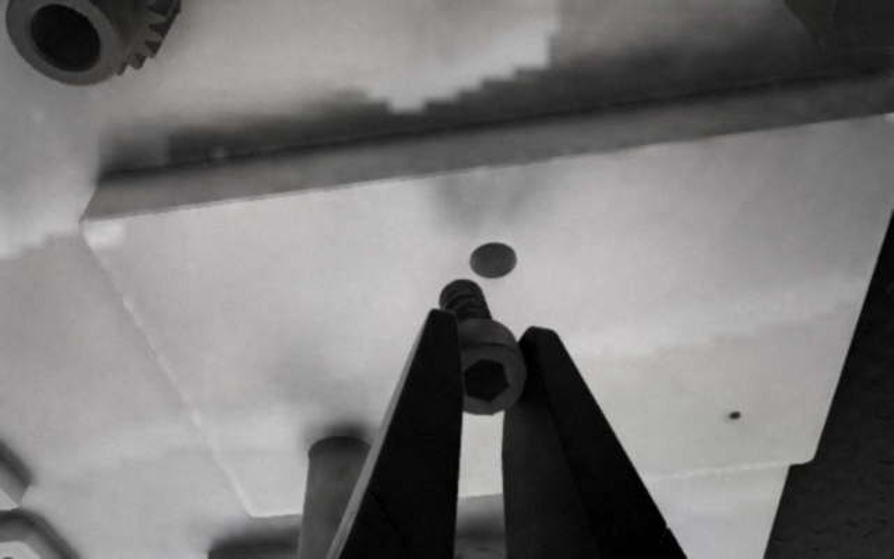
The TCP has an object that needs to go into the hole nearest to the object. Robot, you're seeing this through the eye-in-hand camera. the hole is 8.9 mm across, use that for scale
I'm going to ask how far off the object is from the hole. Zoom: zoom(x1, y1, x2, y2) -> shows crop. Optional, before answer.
zoom(310, 140, 620, 450)
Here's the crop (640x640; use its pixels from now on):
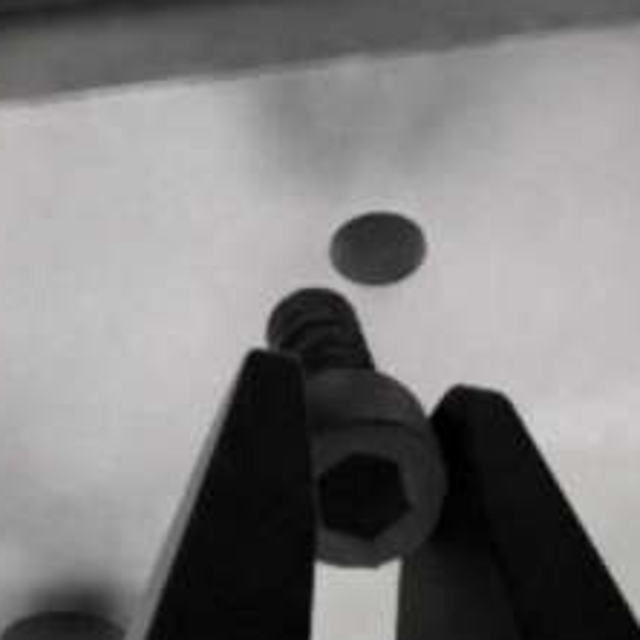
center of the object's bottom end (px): [311, 327]
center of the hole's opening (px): [378, 250]
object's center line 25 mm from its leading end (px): [355, 471]
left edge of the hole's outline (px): [330, 254]
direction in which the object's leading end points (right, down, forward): [-0.11, -0.40, 0.91]
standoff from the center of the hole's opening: 11.8 mm
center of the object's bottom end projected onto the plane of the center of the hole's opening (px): [306, 239]
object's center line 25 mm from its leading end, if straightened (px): [324, 555]
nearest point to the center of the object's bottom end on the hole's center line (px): [387, 338]
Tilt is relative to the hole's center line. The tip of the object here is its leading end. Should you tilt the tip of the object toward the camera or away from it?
toward
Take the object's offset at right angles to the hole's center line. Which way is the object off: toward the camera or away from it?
Toward the camera, 2.1 mm.
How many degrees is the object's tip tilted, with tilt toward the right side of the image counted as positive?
-6.6°
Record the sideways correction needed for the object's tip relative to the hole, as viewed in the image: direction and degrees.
Right, 6.6°
